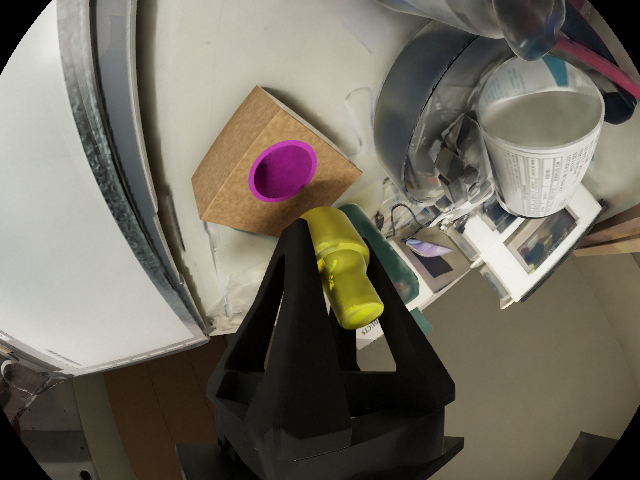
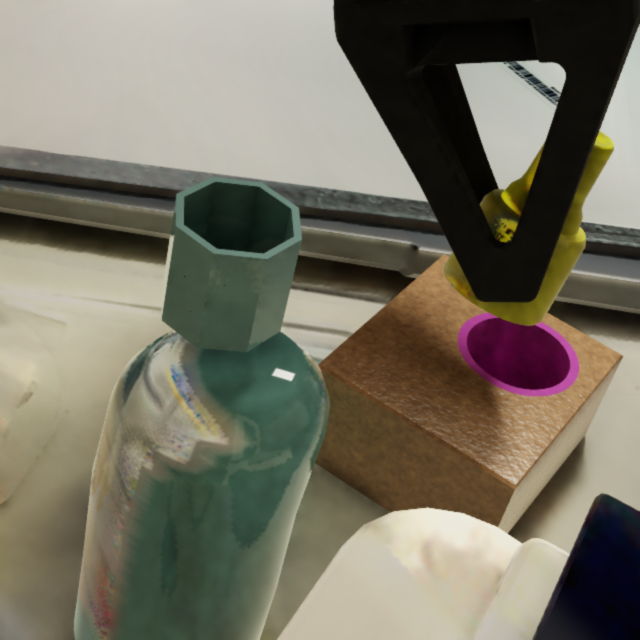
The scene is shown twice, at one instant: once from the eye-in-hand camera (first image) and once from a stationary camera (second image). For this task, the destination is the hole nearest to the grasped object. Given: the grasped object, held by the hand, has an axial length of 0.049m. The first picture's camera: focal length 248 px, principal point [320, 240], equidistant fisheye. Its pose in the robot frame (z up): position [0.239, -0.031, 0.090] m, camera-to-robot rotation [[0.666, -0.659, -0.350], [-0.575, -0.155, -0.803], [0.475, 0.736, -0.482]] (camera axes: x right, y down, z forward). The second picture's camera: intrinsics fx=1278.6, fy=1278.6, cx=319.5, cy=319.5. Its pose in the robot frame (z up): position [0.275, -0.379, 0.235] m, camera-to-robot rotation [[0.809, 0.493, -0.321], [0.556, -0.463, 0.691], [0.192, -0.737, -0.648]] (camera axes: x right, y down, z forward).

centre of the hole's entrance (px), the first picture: [283, 173]
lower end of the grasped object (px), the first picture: [319, 232]
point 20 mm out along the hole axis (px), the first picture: [302, 201]
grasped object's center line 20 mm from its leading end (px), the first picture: [333, 261]
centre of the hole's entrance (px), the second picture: [518, 352]
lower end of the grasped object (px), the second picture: [491, 296]
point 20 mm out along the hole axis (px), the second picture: [540, 298]
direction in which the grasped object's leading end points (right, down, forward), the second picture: [-0.43, 0.82, 0.38]
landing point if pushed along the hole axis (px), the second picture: [465, 366]
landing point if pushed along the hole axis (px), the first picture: [295, 196]

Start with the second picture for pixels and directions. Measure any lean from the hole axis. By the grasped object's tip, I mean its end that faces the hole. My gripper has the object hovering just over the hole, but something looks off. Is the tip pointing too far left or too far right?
Too far left.

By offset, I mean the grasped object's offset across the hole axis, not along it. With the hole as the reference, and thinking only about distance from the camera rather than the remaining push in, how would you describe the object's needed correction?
Further from the camera

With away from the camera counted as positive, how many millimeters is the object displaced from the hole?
-14.3 mm

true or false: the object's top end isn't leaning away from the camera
false

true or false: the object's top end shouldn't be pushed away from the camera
true

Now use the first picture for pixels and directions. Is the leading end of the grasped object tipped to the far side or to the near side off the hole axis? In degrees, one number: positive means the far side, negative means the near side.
+21

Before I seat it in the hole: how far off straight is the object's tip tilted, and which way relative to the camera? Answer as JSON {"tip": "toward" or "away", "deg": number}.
{"tip": "away", "deg": 21}
